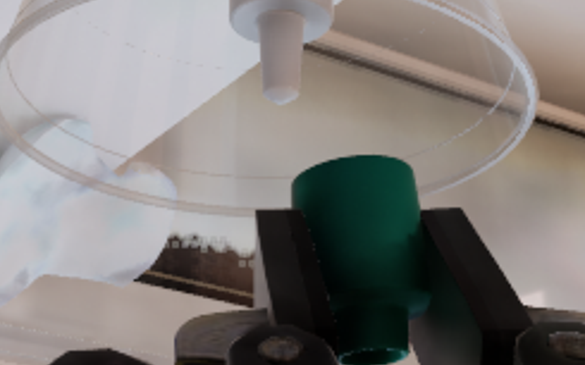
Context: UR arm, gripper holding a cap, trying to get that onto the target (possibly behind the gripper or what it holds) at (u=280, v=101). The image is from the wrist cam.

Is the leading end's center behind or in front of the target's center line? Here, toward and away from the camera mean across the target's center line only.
In front

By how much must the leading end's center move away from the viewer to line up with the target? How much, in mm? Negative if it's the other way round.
10

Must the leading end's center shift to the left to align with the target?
Yes

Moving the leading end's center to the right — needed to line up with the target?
No

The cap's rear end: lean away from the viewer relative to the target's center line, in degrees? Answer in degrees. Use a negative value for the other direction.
-2

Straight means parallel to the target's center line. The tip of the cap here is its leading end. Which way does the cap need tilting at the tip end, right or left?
Right

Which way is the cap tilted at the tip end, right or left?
Left

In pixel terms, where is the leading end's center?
(351, 177)

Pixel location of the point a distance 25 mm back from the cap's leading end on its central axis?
(369, 342)

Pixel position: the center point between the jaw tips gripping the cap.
(355, 269)

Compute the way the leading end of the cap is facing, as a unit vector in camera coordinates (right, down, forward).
[0.00, -0.86, 0.52]

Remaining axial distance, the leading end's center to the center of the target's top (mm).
18 mm

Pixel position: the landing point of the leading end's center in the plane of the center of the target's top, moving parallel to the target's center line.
(348, 72)

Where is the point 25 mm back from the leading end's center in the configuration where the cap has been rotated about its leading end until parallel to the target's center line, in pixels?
(355, 343)
